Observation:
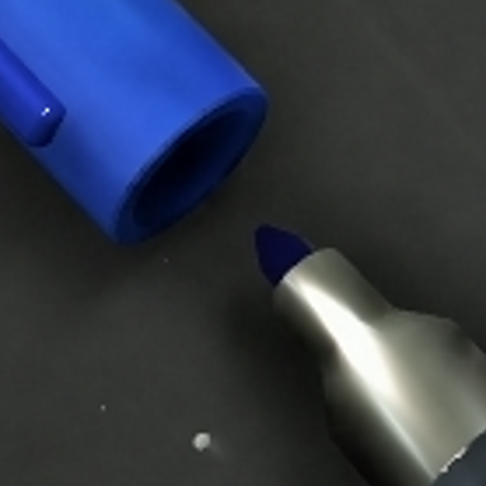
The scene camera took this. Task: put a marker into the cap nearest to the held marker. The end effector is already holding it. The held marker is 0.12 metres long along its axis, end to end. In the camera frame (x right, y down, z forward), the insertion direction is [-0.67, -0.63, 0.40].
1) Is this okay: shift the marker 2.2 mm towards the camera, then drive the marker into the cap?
Not yet. Swing the marker's back end 2 deg right and 11 deg away from the camera, pivoting on its leading end. Then make that move, and push it straight in.
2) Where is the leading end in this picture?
(258, 229)
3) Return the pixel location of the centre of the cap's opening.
(193, 169)
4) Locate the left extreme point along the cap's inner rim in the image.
(135, 225)
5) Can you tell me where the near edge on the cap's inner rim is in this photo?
(174, 150)
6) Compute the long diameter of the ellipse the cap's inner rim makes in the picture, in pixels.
160 px
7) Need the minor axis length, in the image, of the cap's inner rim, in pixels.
50 px
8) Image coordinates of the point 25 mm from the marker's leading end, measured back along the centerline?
(461, 456)
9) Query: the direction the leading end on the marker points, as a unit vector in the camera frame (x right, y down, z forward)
[-0.59, -0.57, 0.57]
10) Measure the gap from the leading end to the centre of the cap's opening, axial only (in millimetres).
7.0 mm
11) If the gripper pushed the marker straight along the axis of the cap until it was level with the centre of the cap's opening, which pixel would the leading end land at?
(202, 171)
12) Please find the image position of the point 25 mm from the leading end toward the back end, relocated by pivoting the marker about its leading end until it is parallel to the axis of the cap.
(479, 457)
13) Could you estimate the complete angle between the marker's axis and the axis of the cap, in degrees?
12 deg
